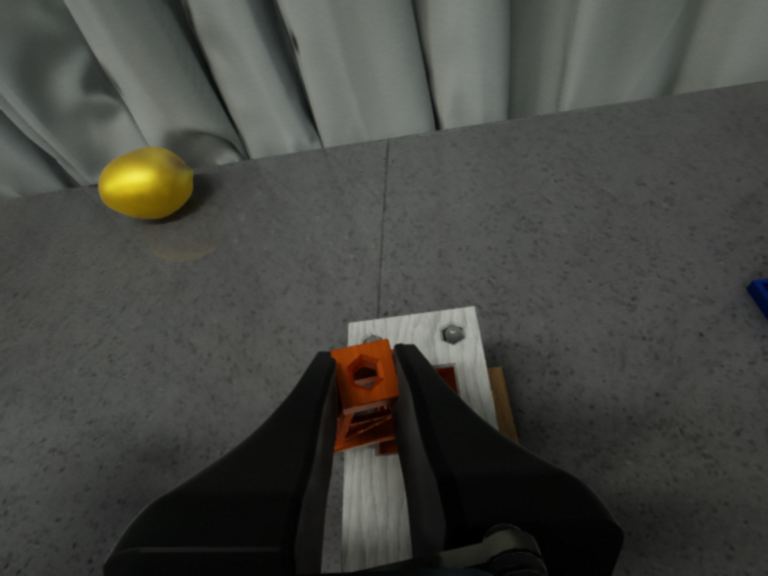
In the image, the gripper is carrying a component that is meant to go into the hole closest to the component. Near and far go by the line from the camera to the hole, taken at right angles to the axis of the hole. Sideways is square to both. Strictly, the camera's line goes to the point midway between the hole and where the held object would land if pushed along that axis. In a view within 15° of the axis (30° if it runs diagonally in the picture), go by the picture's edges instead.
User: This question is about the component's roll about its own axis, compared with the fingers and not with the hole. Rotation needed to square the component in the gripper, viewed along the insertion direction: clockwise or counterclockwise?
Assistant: Clockwise
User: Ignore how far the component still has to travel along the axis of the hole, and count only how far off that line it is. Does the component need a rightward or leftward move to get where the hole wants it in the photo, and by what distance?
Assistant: Rightward, 16.5 mm
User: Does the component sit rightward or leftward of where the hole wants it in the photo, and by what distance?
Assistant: Leftward, 16.5 mm
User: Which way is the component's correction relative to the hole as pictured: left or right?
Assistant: Right
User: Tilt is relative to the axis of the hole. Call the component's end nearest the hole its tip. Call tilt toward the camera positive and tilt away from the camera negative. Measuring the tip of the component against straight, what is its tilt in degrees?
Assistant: -16°
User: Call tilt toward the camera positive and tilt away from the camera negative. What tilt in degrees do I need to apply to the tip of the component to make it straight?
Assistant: +16°
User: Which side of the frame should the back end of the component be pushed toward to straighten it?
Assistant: Left
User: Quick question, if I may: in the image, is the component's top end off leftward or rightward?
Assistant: It is off 8° rightward.
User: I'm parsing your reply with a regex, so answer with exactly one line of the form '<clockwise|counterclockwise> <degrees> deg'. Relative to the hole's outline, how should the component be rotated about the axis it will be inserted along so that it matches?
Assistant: clockwise 11 deg
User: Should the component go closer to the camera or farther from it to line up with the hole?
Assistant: Closer
